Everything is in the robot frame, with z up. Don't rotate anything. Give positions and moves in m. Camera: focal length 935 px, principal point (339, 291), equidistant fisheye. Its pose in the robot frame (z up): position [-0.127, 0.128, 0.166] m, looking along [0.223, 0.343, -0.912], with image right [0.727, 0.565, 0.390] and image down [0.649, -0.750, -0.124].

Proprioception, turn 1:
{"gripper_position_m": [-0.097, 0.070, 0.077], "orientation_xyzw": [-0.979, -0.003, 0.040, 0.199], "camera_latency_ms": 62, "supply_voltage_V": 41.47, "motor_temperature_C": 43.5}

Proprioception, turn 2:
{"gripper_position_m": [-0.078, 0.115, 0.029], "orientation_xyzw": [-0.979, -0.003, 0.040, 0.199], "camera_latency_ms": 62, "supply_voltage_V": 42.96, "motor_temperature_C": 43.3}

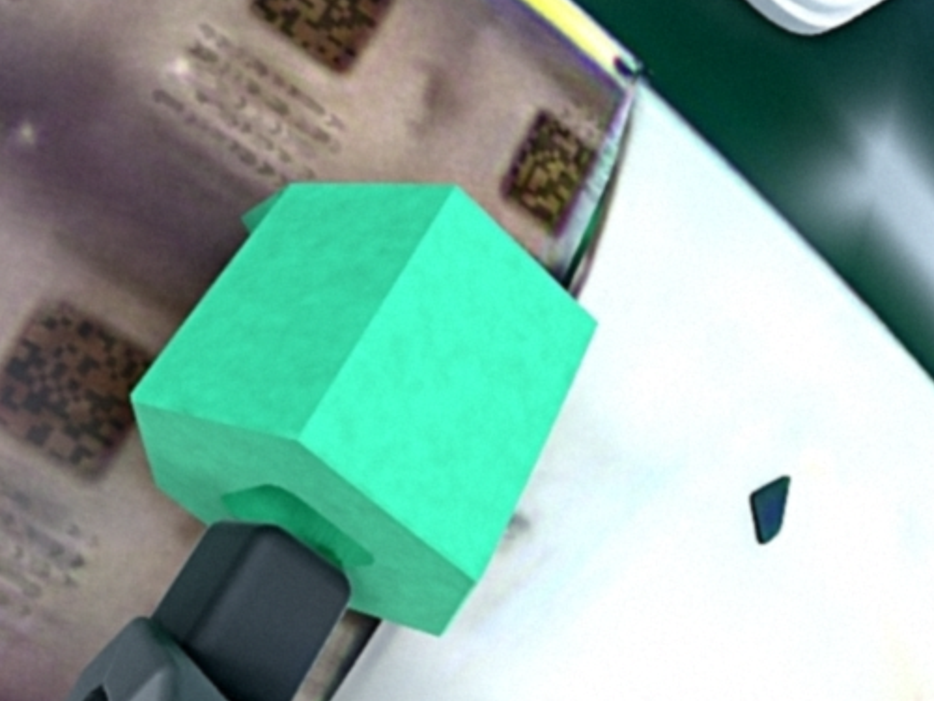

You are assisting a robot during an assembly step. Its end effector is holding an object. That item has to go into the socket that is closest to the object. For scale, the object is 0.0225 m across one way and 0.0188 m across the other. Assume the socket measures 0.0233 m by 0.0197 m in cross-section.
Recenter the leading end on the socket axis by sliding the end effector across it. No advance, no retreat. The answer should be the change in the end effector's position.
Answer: [-0.002, 0.001, 0.004]

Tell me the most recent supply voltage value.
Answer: 42.96 V

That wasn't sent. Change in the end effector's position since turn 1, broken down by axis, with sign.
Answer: [0.019, 0.045, -0.048]
